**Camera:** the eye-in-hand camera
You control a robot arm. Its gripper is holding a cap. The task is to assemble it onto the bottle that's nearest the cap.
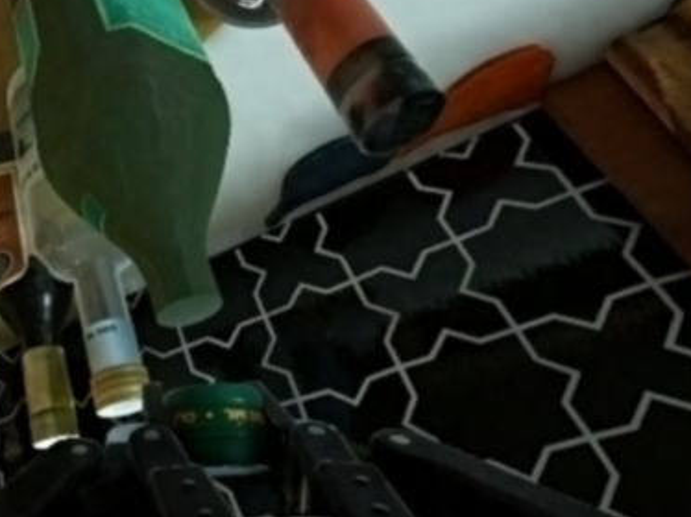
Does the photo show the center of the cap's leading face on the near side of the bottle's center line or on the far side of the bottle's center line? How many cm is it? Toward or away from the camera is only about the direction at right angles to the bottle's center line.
1.0 cm to the near side

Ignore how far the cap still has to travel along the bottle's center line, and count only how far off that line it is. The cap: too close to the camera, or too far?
Too close

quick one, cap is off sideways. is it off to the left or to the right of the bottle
to the left

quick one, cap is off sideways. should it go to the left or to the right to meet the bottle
to the right
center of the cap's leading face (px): (209, 394)
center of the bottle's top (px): (189, 311)
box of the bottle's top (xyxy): [156, 294, 222, 327]
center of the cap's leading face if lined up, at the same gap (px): (217, 399)
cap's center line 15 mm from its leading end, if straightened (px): (224, 442)
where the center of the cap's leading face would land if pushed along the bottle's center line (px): (180, 303)
